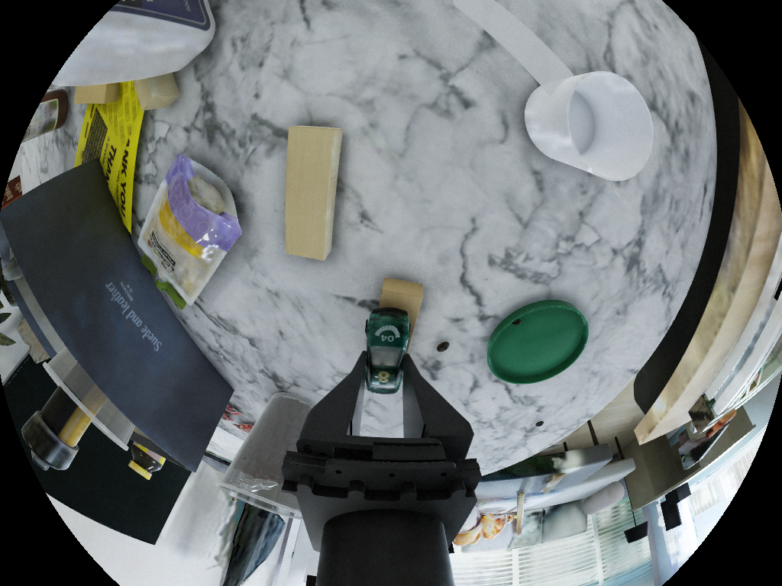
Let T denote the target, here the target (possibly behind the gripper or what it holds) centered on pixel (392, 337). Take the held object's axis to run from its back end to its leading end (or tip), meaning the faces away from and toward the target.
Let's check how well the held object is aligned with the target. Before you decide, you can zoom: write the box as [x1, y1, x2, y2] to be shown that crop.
[310, 240, 450, 380]
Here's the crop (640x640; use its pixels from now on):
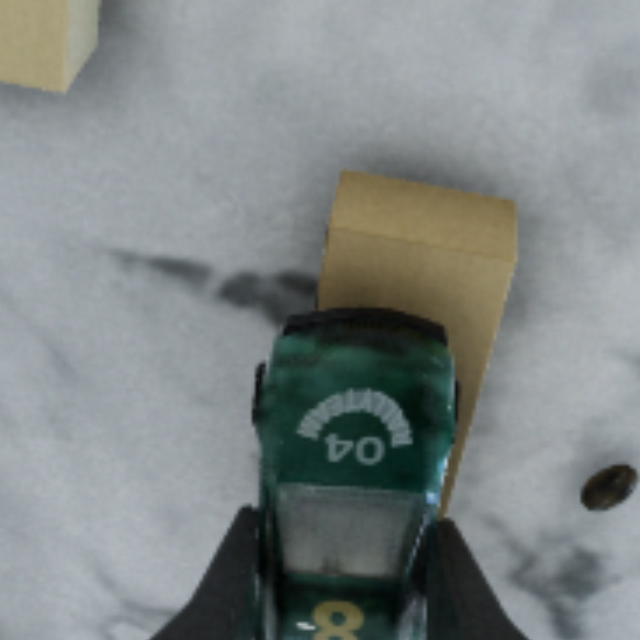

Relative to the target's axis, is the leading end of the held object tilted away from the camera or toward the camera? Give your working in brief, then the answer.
If it were straight, the held object would be seen about 46° from end-on
It's seen about 43° from end-on
Its back end leans 46 - 43 = 3° toward the camera, so its leading end points away from the camera
Answer: Away

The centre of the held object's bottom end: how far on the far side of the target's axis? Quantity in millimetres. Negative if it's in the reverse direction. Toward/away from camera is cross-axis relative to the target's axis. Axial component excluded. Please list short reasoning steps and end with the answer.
Leading end at x=346, y=476, target at x=378, y=444
Gap along the axis ≈ 3.6 mm
Pushed straight on, it lands at x=349, y=460
Its miss has a component of 19.5 px away from the camera
Scale that way ≈ 4.78 px/mm
Offset = 19.5 / 4.78 = 4.1 mm
Answer: 4.1

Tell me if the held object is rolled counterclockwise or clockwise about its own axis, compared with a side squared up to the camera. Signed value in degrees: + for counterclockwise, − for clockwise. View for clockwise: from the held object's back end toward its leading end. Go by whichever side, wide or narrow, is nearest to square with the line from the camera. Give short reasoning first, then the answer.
Across its leading end, its midline runs from x=252, y=471 to x=441, y=481
Square to the camera, that would run from x=252, y=475 to x=441, y=477
So it's rolled about 3° clockwise
Answer: -3

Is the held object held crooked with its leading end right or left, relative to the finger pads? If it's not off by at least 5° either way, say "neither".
neither

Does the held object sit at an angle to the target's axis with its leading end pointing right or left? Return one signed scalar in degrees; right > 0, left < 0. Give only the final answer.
-6

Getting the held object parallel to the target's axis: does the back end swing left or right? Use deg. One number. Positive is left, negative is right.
6

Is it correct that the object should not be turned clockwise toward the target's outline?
No

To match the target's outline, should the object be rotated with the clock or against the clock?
with
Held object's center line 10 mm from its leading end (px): x=346, y=524
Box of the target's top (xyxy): [269, 222, 519, 612]
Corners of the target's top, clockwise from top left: x=325, y=222, x=519, y=257, x=420, y=612, x=269, y=586
